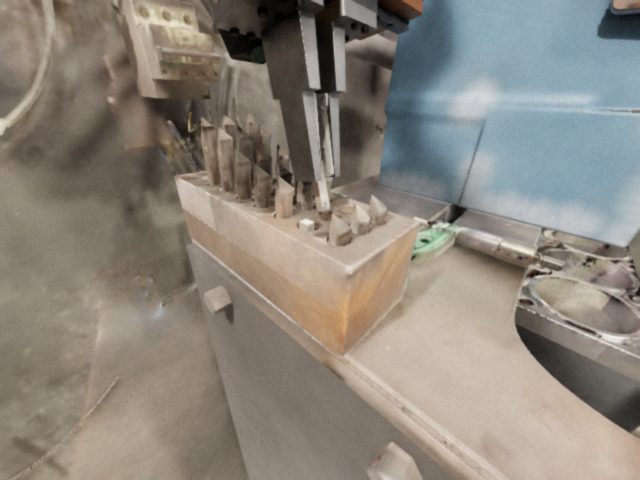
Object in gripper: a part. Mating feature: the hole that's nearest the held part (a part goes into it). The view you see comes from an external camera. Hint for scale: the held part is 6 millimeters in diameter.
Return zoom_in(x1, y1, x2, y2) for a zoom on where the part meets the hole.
zoom_in(280, 150, 380, 250)
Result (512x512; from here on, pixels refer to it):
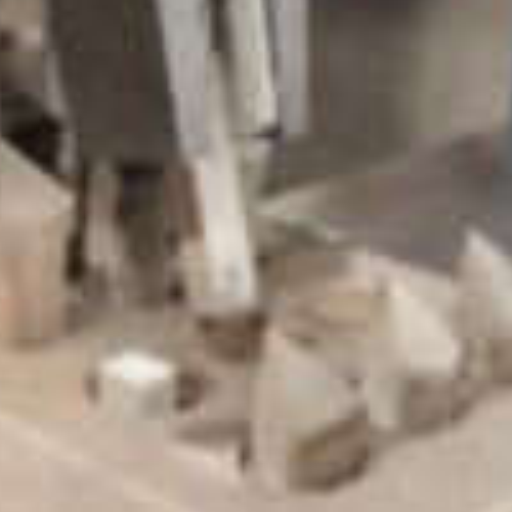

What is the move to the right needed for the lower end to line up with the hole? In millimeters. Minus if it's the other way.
3.1

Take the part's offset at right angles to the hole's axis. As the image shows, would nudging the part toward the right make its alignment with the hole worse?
No

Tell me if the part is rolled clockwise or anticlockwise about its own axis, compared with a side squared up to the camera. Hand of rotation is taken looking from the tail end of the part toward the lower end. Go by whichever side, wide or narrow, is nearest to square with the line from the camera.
anticlockwise

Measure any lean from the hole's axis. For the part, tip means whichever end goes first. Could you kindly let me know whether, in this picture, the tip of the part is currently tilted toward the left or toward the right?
The tip is tilted toward the right.

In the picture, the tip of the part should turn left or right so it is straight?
left

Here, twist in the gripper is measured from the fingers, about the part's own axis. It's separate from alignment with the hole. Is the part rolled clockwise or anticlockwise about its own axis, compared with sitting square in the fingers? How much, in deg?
Can't tell exactly from this view: probably between 31.0° clockwise and 13.0° anticlockwise. I'd look again from closer, or from another side.

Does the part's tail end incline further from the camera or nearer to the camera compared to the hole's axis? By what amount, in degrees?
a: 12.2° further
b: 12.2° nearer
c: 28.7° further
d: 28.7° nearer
a

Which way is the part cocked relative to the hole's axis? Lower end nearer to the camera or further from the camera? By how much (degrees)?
12.2° nearer
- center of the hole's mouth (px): [254, 340]
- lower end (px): [227, 309]
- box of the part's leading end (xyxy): [190, 301, 265, 317]
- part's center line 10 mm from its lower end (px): [211, 218]
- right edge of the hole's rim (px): [309, 342]
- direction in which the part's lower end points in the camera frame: [0.18, 0.94, 0.28]
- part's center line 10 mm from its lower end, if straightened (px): [231, 221]
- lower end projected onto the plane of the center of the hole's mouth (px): [226, 339]
